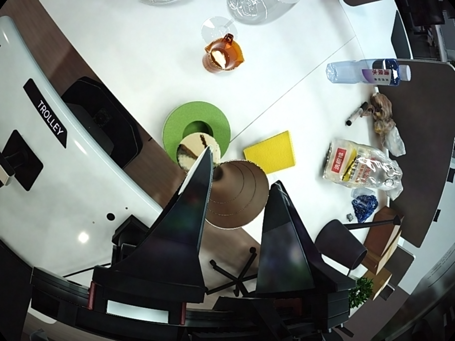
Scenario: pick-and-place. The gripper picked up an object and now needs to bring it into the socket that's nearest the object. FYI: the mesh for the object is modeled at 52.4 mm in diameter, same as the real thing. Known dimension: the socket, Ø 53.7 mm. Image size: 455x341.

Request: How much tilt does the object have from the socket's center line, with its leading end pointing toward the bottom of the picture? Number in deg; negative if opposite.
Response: 3
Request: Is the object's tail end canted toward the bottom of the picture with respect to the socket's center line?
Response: No
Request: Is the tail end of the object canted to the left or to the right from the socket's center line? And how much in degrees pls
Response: Left, 3°
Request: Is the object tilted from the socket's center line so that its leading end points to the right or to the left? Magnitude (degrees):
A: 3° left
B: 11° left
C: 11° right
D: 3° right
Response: D
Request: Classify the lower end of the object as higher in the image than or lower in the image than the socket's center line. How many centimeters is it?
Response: Lower, 0.5 cm
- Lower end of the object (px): (198, 154)
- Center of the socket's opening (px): (198, 136)
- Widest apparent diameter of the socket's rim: 32 px
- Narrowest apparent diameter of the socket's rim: 30 px
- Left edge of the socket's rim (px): (182, 137)
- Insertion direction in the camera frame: [-0.36, -0.31, 0.88]
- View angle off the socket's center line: 15°
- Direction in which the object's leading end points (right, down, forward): [-0.31, -0.27, 0.91]
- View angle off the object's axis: 15°
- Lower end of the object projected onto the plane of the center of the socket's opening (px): (185, 140)
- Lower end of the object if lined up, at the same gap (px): (217, 148)
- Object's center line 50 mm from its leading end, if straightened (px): (211, 167)
